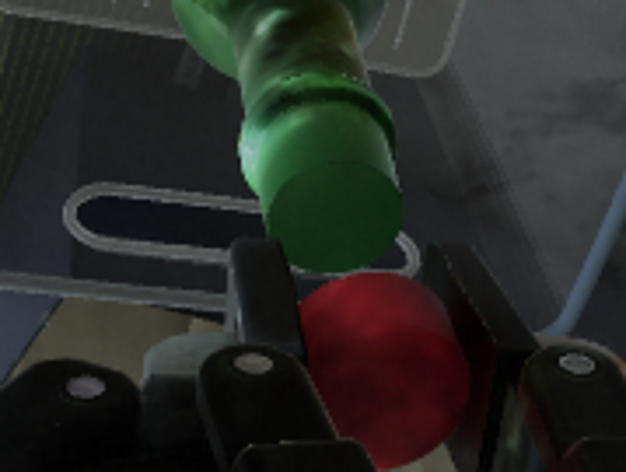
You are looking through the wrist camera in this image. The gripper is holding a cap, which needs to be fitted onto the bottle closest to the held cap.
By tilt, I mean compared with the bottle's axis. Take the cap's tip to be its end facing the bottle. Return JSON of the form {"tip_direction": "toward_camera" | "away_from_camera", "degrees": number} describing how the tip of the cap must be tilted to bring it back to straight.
{"tip_direction": "toward_camera", "degrees": 6}
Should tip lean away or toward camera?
toward
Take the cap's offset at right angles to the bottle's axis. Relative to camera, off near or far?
Far
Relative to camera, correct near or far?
Near
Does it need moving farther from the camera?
No.
